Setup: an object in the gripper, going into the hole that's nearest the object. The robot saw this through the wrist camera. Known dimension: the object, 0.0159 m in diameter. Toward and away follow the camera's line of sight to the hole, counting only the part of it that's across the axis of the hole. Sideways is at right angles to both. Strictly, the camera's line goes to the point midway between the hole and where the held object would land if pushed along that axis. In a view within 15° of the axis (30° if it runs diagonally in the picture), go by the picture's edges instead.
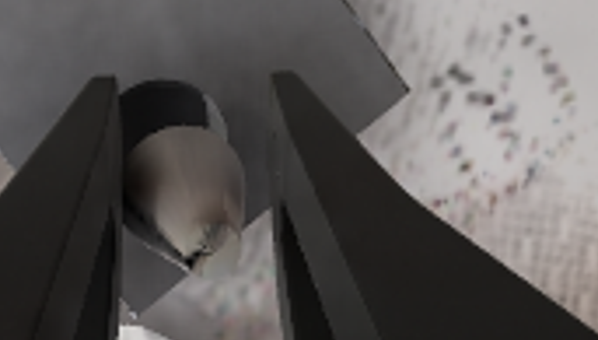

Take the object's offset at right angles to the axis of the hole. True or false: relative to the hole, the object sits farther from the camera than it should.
True
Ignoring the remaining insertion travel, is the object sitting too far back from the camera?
Yes.
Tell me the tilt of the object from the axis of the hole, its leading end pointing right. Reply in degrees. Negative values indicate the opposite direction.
1
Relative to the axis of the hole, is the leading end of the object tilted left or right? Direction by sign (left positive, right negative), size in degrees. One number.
-1
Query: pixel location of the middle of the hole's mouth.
[160, 146]
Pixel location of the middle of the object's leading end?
[181, 189]
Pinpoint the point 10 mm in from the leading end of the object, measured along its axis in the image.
[198, 221]
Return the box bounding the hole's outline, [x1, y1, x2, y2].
[92, 78, 227, 214]
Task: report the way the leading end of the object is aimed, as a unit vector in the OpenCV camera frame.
[-0.19, -0.11, 0.97]
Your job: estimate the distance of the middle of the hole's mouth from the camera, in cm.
12.7 cm
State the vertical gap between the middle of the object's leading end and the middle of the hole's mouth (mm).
8.4
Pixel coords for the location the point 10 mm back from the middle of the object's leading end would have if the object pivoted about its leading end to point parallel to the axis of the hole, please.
[198, 218]
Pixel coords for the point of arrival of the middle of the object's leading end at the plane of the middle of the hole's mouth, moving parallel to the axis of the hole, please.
[168, 168]
